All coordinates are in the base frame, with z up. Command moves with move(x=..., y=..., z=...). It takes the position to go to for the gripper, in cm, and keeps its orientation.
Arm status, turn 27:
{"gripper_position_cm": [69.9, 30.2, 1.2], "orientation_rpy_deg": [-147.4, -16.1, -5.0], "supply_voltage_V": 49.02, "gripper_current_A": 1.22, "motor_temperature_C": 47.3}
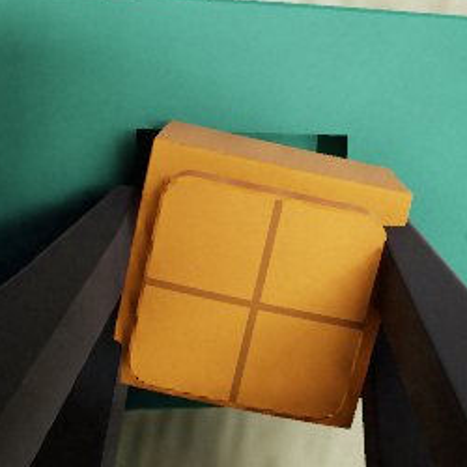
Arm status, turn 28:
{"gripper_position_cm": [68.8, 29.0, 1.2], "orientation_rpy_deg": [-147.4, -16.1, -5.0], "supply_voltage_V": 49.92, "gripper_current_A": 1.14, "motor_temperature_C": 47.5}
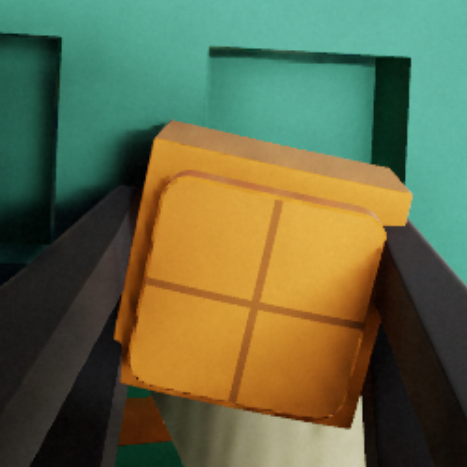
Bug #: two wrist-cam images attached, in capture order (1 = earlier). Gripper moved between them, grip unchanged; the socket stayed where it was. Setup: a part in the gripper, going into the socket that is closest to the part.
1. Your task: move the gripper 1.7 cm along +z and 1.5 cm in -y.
move(x=68.8, y=27.5, z=2.9)
